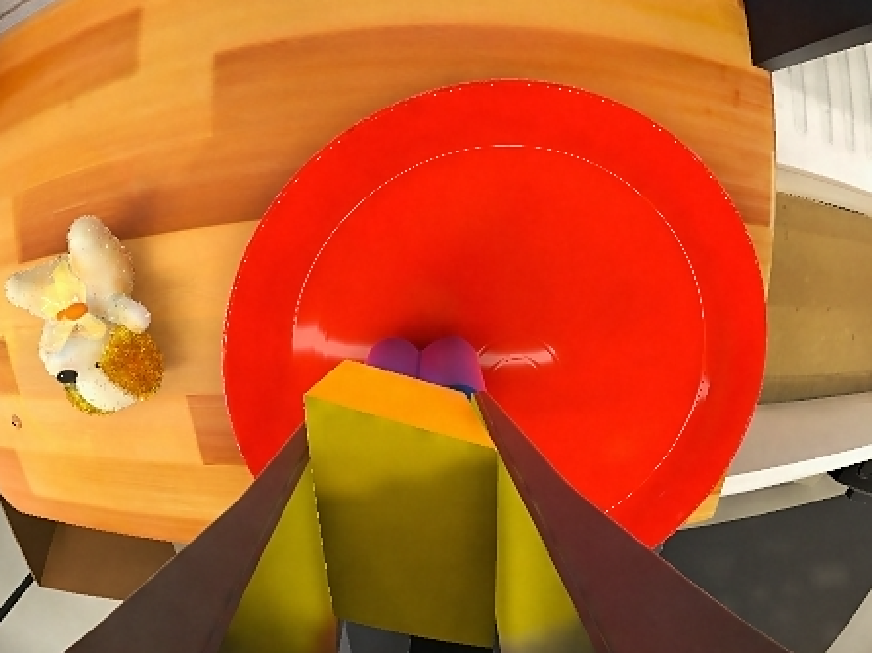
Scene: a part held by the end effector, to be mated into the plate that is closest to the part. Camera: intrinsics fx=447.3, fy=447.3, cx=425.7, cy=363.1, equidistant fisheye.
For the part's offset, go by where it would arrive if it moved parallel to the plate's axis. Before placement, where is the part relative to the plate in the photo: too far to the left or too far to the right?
It's too far to the left.
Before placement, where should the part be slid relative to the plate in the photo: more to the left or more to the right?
It should be slid more to the right.
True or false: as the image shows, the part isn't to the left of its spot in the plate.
False
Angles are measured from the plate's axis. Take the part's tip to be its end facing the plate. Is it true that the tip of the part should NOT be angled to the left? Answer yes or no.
yes
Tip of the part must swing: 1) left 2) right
2
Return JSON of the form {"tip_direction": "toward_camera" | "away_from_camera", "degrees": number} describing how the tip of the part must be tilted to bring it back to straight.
{"tip_direction": "toward_camera", "degrees": 12}
